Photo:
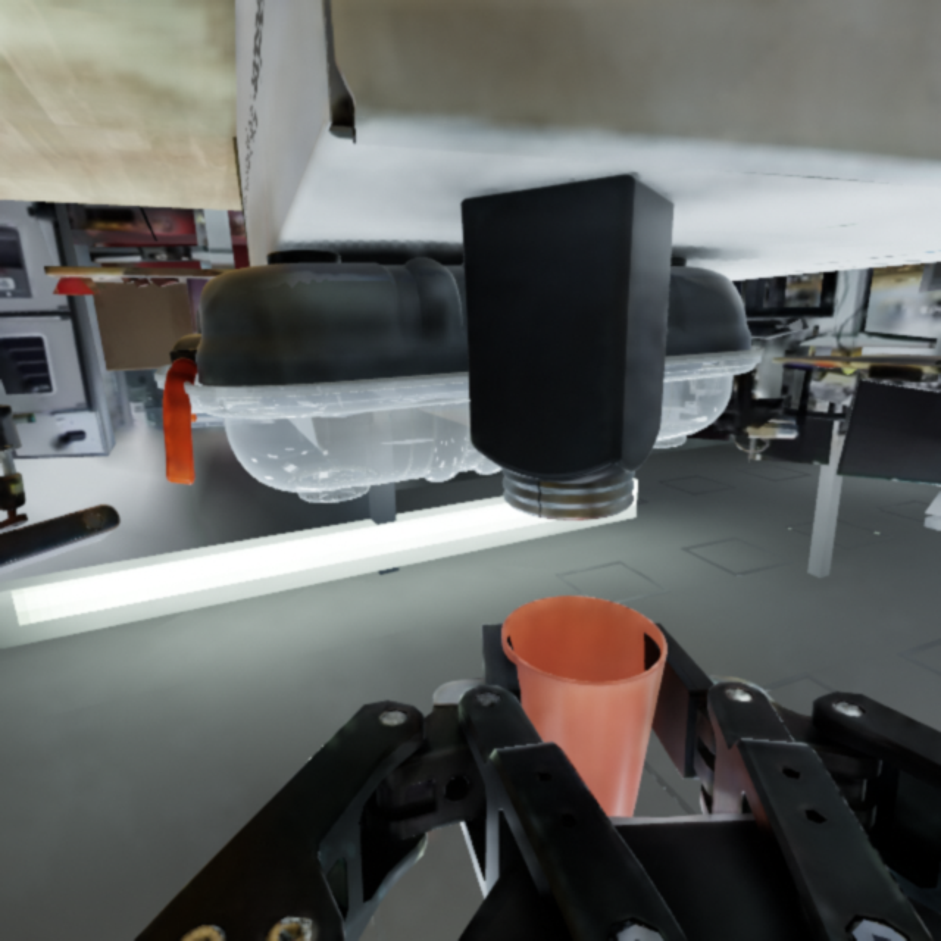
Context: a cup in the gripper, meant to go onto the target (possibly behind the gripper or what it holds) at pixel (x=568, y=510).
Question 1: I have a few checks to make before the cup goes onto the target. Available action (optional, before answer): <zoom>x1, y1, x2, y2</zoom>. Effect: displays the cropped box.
<zoom>370, 370, 760, 760</zoom>
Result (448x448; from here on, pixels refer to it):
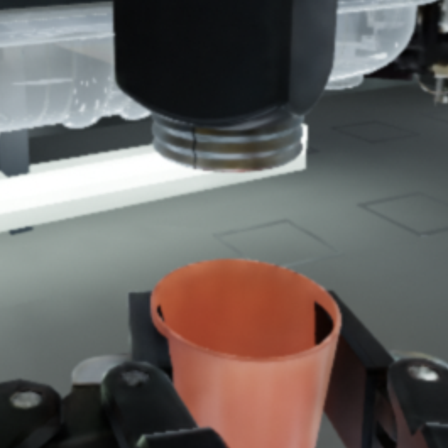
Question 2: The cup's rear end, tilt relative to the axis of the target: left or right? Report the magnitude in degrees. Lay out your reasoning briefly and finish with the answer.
Leading end at (243, 300)
30 mm back along its center line: (238, 418)
If it were straight, that would be at (241, 419)
The difference has a component of 2.1 px left
At about 4.49 px/mm, that's 2.1 / 4.49 = 0.5 mm
Its rear end leans asin(0.5 / 30) = 1° that way, so its leading end points right
Final answer: Left, 1 degree
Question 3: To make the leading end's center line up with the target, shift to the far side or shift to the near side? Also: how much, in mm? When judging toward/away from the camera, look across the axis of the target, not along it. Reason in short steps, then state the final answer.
Leading end at (243, 300), target at (227, 160)
Gap along the axis ≈ 31.2 mm
Pushed straight on, it lands at (246, 164)
Its miss has a component of 3.1 px to the near side
Scale that way ≈ 1.52 px/mm
Offset = 3.1 / 1.52 = 2.0 mm
Final answer: Far side, 2.0 mm
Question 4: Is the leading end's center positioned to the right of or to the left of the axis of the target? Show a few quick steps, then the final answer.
Leading end at (243, 300), target at (227, 160)
Gap along the axis ≈ 31.2 mm
Pushed straight on, it lands at (246, 164)
Its miss has a component of 19.5 px right
Scale that way ≈ 4.91 px/mm
Offset = 19.5 / 4.91 = 4.0 mm
Final answer: Right
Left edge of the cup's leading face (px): (149, 293)
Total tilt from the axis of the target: 1 degree
